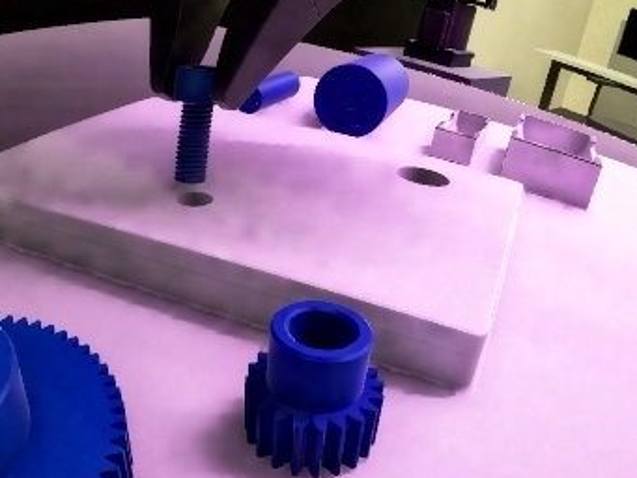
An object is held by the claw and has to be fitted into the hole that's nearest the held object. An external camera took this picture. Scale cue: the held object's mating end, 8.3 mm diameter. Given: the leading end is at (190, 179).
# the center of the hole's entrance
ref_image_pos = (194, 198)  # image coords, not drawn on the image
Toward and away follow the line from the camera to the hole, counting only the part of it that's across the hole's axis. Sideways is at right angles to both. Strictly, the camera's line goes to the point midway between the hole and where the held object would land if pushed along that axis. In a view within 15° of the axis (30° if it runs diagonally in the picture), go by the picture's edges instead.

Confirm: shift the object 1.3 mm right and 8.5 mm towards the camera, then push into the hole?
No. Swing the object's back end 2° left and 4° towards the camera, pivoting on its leading end. Then make that move, and push it straight in.
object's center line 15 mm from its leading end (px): (196, 121)
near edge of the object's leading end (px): (189, 184)
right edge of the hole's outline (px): (212, 198)
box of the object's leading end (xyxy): [174, 175, 205, 184]
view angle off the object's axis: 73°
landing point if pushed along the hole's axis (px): (189, 185)
